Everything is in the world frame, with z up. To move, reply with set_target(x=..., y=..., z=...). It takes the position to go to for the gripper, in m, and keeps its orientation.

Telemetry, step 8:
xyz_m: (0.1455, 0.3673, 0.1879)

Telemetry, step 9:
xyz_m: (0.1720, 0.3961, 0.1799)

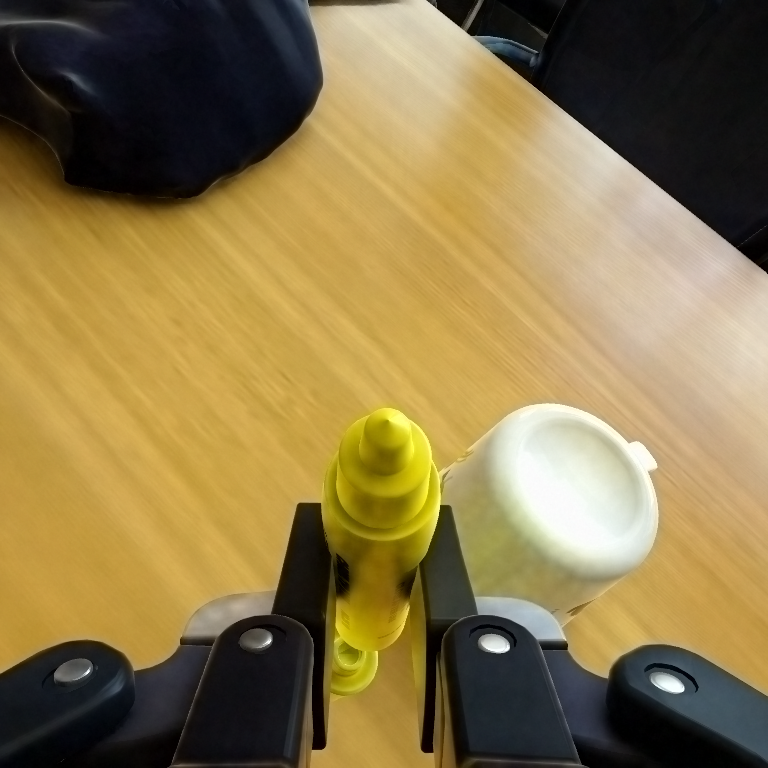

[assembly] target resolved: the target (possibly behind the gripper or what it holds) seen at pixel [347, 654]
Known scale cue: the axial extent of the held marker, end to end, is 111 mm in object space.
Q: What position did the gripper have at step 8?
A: (0.1455, 0.3673, 0.1879)
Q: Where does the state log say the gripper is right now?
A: (0.1720, 0.3961, 0.1799)
